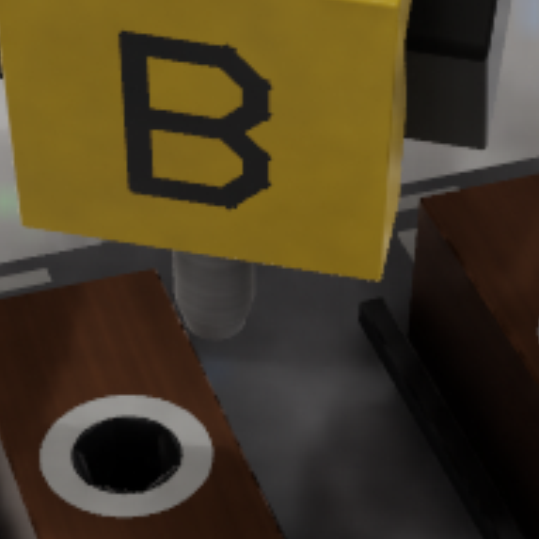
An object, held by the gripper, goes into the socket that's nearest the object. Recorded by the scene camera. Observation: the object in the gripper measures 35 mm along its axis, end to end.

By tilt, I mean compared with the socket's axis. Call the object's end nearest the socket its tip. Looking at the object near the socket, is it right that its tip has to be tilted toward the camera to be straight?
Yes
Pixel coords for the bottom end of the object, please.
(215, 321)
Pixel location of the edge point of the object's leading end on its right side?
(249, 320)
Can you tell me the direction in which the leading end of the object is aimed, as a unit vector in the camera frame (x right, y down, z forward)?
[-0.10, 0.63, 0.77]
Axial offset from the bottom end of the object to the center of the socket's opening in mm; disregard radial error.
15 mm
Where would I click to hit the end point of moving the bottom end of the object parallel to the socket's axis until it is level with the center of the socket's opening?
(216, 459)
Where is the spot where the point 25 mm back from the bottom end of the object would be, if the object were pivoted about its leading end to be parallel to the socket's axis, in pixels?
(213, 45)
